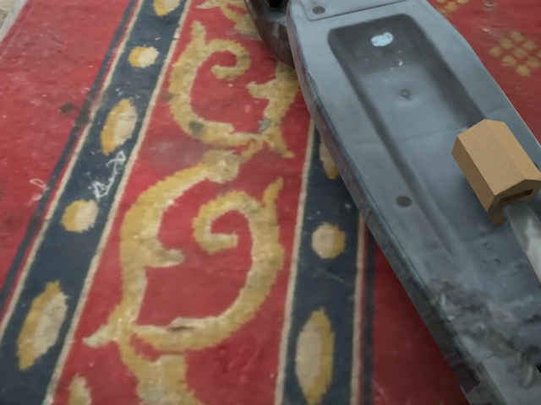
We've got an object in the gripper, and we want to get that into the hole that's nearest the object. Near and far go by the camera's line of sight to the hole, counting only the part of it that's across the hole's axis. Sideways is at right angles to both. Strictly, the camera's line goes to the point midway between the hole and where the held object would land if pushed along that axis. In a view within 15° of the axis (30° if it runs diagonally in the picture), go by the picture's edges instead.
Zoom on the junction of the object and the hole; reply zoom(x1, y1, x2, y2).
zoom(441, 150, 541, 250)
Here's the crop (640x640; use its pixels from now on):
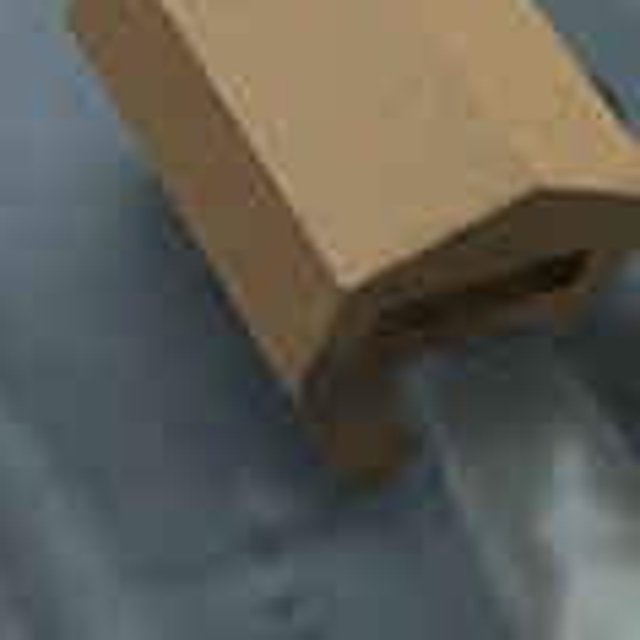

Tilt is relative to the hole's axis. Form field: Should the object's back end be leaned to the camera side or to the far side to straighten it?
The back end should be leaned 10° to the camera side.

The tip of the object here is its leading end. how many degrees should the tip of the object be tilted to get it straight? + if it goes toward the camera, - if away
-10°
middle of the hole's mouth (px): (477, 297)
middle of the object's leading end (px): (467, 342)
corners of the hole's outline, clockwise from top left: (379, 311), (596, 246), (573, 284), (359, 348)
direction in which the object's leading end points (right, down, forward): [-0.31, -0.88, 0.37]
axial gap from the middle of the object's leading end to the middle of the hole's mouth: 4 mm
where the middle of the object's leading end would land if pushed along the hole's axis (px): (446, 309)
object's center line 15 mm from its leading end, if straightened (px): (554, 476)
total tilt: 11 deg
